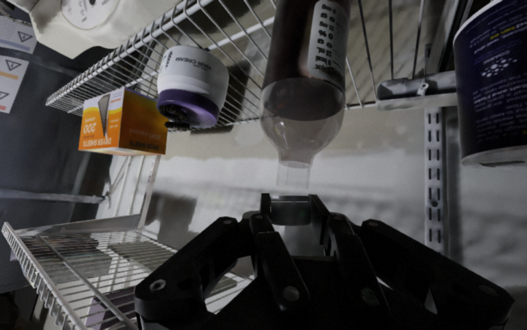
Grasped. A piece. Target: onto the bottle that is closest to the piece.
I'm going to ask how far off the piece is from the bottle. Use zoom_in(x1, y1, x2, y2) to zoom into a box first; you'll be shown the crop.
zoom_in(240, 150, 340, 250)
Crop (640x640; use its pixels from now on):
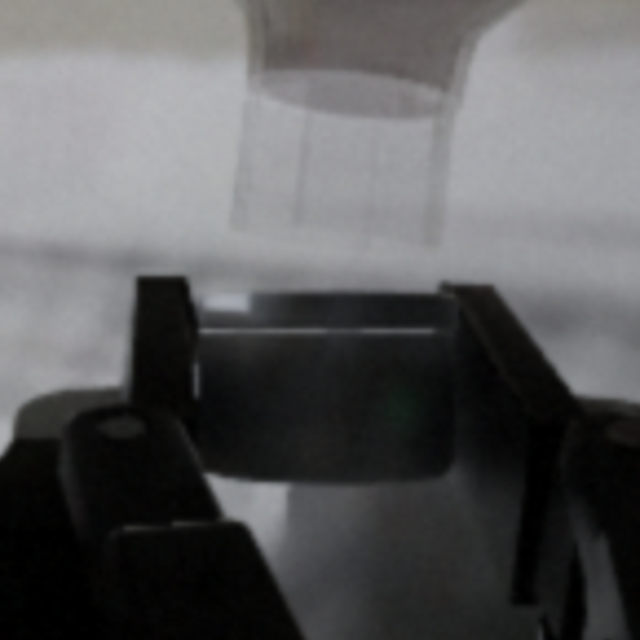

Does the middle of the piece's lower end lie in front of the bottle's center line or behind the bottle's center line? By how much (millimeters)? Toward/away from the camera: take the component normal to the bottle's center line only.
Can't tell exactly from this view: somewhere between 14.0 mm in front and 11.0 mm behind. I'd look again from closer, or from another side.

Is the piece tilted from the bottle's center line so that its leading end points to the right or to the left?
Left

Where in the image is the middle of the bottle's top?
[333, 241]

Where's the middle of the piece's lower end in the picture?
[324, 296]

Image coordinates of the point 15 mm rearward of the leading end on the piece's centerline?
[327, 424]

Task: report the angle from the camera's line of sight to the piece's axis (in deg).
88°

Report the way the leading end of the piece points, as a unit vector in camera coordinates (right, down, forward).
[0.01, -0.98, 0.19]

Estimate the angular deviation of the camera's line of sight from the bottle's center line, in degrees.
85°

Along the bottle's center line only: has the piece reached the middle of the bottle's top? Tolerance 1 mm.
No

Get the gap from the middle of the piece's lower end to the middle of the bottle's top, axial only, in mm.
6.7 mm

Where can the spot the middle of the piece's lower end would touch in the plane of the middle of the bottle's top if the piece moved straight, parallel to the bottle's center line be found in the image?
[331, 240]

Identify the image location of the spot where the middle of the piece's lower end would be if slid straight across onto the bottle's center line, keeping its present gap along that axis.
[326, 296]
